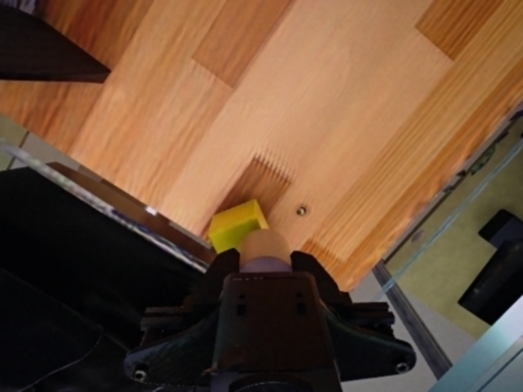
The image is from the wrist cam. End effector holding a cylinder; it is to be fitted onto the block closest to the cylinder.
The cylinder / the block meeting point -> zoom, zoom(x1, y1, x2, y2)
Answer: zoom(140, 140, 330, 330)
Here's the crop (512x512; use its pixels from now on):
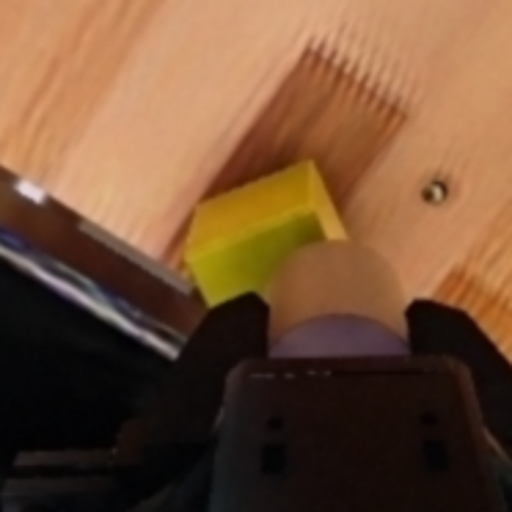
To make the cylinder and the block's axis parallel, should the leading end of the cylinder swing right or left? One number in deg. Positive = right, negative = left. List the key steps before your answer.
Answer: Leading end at (335, 302)
20 mm back along its center line: (338, 356)
If it were straight, that would be at (339, 352)
The difference has a component of 0.9 px left
At about 5.41 px/mm, that's 0.9 / 5.41 = 0.2 mm
Its tail end leans asin(0.2 / 20) = 1° that way, so its leading end points right
Final answer: -1
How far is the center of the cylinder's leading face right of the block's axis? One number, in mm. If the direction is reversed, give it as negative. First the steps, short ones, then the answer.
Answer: Leading end at (335, 302), block at (273, 287)
Gap along the axis ≈ 6.0 mm
Pushed straight on, it lands at (334, 289)
Its miss has a component of 61.4 px right
Scale that way ≈ 4.78 px/mm
Offset = 61.4 / 4.78 = 12.8 mm
Final answer: 12.8
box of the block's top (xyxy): [180, 204, 363, 365]
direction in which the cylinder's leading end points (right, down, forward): [-0.01, -0.35, 0.94]
